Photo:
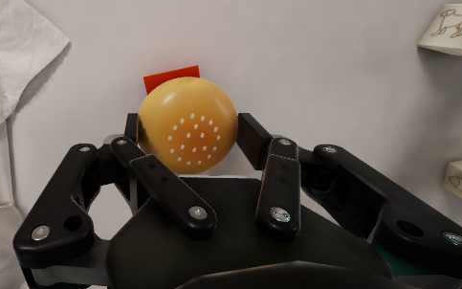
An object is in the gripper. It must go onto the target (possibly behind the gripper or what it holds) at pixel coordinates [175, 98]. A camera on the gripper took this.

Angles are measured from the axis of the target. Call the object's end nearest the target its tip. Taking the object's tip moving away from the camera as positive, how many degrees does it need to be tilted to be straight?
-7°
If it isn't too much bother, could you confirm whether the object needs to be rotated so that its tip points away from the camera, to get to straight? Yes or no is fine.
No
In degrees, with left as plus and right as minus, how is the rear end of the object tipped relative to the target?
-4°
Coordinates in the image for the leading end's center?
x=185, y=127
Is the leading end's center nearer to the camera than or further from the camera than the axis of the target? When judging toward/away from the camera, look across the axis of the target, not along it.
further
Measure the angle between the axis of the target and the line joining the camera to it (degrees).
20°
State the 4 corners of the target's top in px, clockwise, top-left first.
x=142, y=76, x=199, y=64, x=205, y=118, x=154, y=127
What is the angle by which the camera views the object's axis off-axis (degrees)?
21°
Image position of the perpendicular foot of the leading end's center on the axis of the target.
x=176, y=101
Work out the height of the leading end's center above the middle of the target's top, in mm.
8 mm
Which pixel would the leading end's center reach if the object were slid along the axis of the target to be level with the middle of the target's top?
x=184, y=122
